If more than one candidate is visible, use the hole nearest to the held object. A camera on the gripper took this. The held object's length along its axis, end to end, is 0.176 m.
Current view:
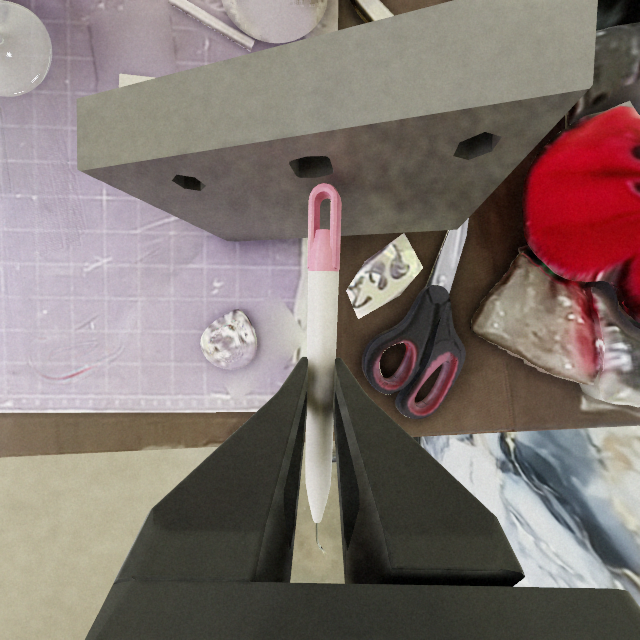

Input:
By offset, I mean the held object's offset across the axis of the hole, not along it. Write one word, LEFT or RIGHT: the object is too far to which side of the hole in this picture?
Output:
RIGHT
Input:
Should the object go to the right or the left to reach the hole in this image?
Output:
The left
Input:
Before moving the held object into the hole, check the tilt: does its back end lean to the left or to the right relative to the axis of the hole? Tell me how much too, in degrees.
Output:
0°
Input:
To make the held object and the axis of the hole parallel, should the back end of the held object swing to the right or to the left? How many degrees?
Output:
0°
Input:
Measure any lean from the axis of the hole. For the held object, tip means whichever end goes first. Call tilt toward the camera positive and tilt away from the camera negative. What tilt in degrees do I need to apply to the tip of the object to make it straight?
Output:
-8°
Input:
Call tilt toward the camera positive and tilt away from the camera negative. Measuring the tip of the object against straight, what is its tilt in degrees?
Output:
+8°
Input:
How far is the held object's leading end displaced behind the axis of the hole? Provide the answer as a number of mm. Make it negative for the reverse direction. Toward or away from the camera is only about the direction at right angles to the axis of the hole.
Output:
6.1
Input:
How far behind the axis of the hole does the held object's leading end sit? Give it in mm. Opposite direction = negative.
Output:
6.1
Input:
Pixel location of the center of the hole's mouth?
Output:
(311, 167)
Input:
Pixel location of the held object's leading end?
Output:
(325, 185)
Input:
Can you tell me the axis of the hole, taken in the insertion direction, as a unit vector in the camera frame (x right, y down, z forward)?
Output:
[0.02, -1.00, -0.03]
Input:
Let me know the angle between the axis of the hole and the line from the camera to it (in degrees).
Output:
60°
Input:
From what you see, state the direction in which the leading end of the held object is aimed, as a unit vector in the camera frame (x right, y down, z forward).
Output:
[0.02, -0.98, -0.17]
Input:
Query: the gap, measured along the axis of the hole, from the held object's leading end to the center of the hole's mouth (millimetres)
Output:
3.2 mm
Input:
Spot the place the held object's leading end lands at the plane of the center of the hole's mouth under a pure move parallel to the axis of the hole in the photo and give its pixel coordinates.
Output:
(325, 177)
